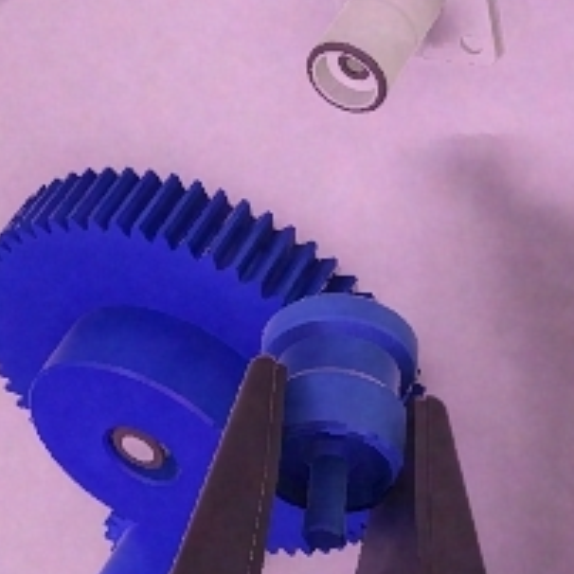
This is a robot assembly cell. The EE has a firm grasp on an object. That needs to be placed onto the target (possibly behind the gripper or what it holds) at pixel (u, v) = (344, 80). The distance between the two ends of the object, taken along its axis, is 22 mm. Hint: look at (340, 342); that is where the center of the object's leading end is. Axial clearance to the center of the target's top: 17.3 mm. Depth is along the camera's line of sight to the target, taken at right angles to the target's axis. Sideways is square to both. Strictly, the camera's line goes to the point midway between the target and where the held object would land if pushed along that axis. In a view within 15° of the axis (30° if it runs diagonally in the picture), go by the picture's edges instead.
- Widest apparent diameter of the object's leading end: 157 px
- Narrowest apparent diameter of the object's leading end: 101 px
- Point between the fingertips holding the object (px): (340, 420)
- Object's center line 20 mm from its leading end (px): (325, 517)
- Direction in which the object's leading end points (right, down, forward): [0.07, -0.72, 0.69]
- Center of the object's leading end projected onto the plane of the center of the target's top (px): (411, 221)
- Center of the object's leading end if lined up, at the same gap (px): (265, 199)
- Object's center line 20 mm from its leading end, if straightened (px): (247, 502)

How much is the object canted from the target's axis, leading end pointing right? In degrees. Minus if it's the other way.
-19

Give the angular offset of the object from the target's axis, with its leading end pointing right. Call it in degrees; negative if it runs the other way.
-19

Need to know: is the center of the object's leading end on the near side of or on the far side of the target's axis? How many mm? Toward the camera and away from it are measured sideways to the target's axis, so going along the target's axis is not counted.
Far side, 12.3 mm

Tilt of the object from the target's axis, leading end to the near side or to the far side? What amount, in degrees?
Far side, 8 deg

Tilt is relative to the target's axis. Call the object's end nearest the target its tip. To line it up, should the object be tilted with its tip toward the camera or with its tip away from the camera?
Tilt it 8° with its tip toward the camera.
